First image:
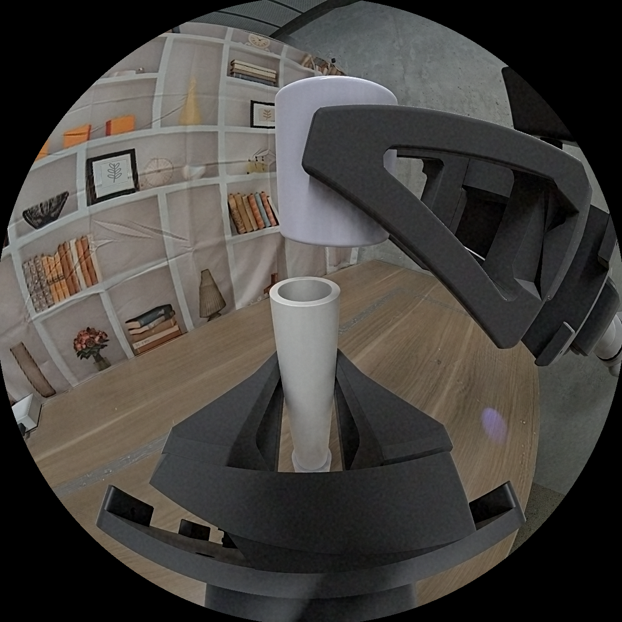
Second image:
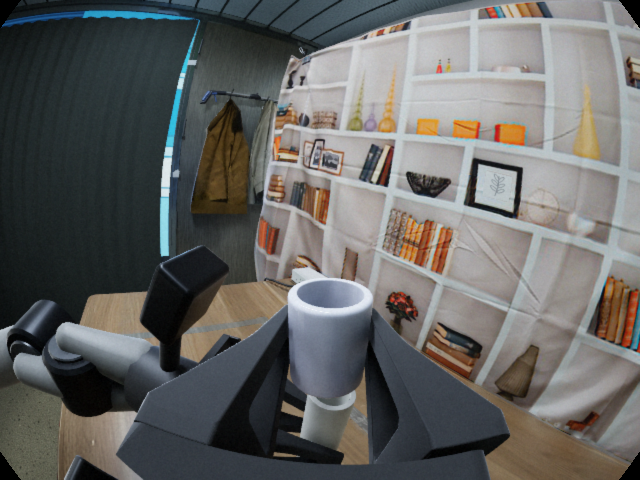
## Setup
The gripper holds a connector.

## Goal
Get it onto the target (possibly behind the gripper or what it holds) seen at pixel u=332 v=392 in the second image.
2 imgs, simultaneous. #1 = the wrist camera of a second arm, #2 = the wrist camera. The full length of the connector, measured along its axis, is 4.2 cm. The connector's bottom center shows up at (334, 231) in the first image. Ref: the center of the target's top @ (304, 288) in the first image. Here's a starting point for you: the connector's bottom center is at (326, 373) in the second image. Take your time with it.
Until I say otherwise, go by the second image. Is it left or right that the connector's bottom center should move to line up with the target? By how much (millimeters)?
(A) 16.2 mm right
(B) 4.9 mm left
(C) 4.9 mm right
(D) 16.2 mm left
C

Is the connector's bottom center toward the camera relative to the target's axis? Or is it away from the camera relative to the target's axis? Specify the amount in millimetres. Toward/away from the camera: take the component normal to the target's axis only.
10.1 mm toward

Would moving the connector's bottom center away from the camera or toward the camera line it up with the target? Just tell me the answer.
Away

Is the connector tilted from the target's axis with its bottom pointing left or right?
Right

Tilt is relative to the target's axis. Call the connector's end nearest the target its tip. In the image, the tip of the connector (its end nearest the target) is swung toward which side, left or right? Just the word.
right
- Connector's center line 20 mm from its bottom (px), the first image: (336, 166)
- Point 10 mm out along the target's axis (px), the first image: (303, 262)
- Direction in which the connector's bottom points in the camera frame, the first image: [0.01, 0.81, 0.59]
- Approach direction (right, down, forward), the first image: [0.02, 0.87, 0.50]
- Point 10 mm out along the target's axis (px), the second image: (335, 379)
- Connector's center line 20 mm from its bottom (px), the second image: (328, 339)
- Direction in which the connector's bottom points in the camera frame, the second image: [-0.03, 0.97, 0.23]
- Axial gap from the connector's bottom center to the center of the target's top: 21.9 mm
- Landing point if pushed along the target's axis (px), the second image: (320, 403)
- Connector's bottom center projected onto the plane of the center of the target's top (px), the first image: (333, 294)
